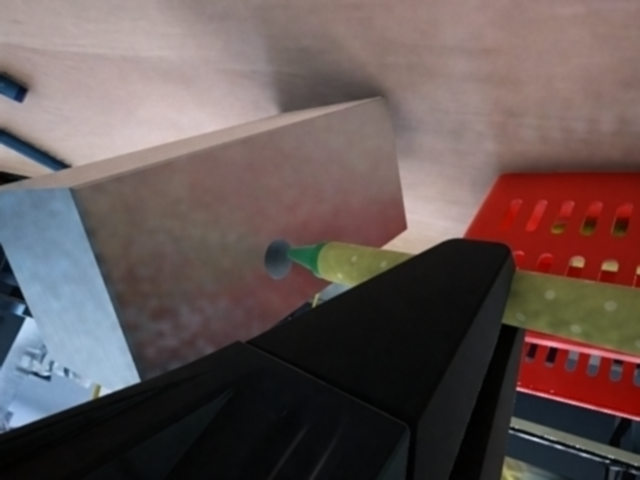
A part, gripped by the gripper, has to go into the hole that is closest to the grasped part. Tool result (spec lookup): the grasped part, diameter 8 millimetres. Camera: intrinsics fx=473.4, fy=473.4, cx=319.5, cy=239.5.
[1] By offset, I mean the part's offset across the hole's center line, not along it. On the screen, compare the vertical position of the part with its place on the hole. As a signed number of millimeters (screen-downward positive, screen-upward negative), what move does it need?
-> +1.7 mm
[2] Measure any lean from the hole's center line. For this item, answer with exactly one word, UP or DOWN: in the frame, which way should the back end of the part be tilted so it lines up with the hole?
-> UP
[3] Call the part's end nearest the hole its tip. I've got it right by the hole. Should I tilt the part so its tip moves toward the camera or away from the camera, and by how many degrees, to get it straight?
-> Tip toward the camera, 7.8°
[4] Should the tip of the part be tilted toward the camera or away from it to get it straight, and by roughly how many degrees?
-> Toward the camera, 7.8°
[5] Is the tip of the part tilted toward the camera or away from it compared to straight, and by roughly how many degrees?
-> Away from the camera, 7.8°
